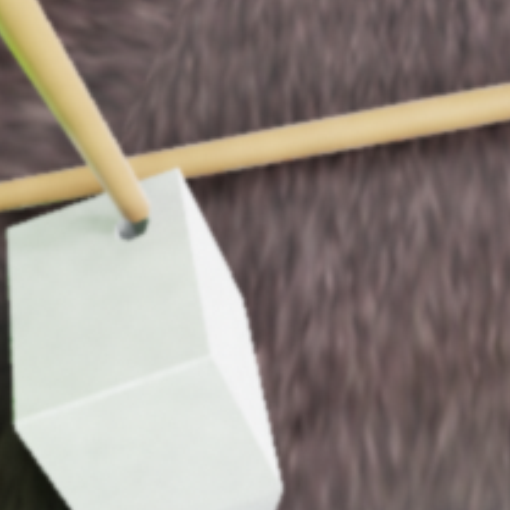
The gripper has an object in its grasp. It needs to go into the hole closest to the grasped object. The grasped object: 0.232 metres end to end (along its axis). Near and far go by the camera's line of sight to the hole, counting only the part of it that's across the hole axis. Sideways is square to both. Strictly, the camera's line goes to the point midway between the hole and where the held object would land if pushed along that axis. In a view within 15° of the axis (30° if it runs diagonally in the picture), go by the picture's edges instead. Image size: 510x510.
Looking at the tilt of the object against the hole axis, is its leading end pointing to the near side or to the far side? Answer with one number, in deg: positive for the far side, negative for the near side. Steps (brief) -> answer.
Leading end at (136,208)
30 mm back along its center line: (75,110)
If it were straight, that would be at (56,59)
The difference has a component of 44.2 px to the near side
At about 4.46 px/mm, that's 44.2 / 4.46 = 9.9 mm
Its tail end leans asin(9.9 / 30) = 19° that way, so its leading end points to the far side
Answer: 19

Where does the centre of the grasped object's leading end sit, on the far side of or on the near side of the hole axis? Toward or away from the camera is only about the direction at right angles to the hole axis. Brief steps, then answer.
Leading end at (136,208), hole at (131,226)
Gap along the axis ≈ 1.7 mm
Pushed straight in, it lands at (140,216)
Its miss has a component of 4.1 px to the far side
Scale that way ≈ 4.56 px/mm
Offset = 4.1 / 4.56 = 0.9 mm
Answer: Far side

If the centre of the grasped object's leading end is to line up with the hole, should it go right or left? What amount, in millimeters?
Left, 1.7 mm

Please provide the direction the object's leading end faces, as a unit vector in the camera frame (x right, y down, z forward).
[0.21, 0.51, 0.83]

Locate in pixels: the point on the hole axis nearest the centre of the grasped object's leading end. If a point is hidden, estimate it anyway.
(127,218)
